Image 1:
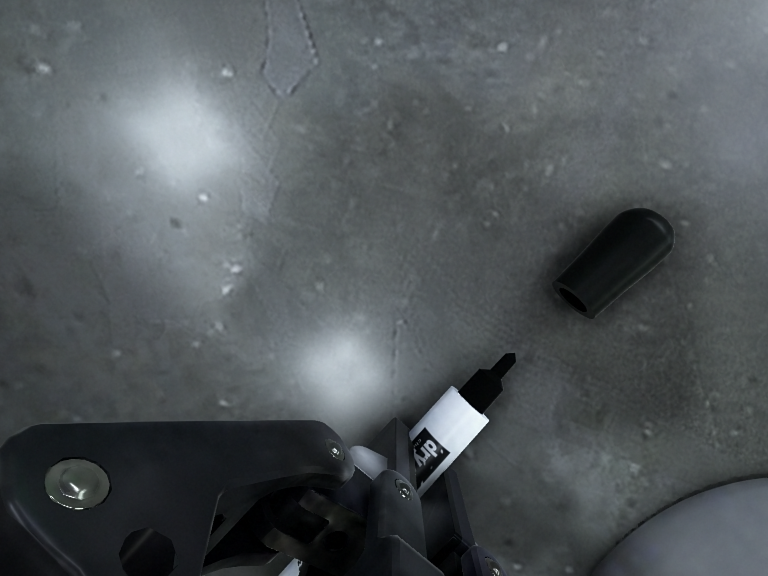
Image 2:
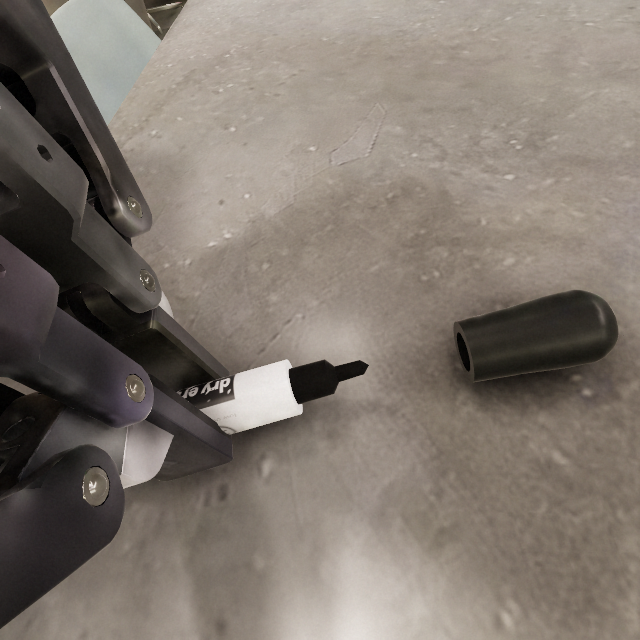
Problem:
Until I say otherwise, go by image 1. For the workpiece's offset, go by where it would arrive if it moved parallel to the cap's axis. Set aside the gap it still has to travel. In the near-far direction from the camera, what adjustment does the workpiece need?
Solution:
Move it farther from the camera.

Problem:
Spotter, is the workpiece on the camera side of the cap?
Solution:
Yes

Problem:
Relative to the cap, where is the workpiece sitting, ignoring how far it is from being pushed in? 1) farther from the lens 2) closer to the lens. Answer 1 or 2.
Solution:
2

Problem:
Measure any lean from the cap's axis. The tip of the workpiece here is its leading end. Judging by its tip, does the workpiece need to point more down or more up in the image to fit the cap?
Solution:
down

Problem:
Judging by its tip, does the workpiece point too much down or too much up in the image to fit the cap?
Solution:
up

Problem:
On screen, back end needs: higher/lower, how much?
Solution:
Higher, 4°
